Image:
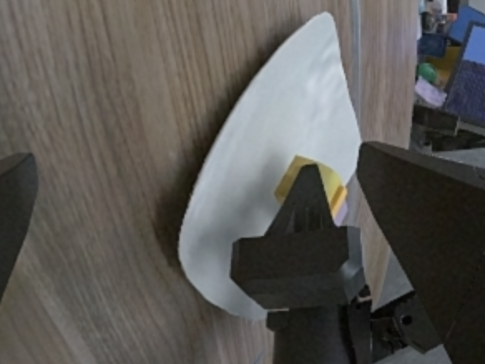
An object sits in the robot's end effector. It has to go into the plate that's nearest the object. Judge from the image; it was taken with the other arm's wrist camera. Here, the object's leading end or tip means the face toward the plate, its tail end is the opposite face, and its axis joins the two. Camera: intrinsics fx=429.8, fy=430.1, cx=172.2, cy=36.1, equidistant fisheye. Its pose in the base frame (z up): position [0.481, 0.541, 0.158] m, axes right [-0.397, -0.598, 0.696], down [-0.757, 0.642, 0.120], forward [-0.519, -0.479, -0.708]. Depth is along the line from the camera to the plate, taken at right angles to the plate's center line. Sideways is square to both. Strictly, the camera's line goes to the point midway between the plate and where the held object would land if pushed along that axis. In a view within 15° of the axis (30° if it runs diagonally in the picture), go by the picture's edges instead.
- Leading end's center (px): (295, 194)
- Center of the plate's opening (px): (288, 181)
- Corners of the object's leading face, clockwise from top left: (295, 154), (312, 195), (294, 229), (273, 193)
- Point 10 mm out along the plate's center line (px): (300, 185)
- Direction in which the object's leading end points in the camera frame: [-0.71, -0.12, 0.70]
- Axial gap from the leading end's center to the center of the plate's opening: 10.4 mm
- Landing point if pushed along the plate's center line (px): (283, 190)
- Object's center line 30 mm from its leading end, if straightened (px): (331, 207)

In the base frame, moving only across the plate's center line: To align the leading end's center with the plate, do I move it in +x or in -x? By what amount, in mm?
Can't tell exactly from this view: somewhere between 8.0 mm -x and 1.0 mm +x. A closer look or another angle would help.

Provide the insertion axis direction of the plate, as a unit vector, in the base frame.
[0.00, 0.00, -1.00]

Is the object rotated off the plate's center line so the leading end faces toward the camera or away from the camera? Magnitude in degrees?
Toward, 1°

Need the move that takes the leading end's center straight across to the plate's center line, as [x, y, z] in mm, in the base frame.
[-0.3, -8.4, 0.0]

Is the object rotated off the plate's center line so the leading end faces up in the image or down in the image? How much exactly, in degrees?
0°

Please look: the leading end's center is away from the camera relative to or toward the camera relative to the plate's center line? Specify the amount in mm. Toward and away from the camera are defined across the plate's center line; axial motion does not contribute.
Hard to tell from this view: somewhere between 11.0 mm toward and 2.0 mm away. A closer look or another angle would help.
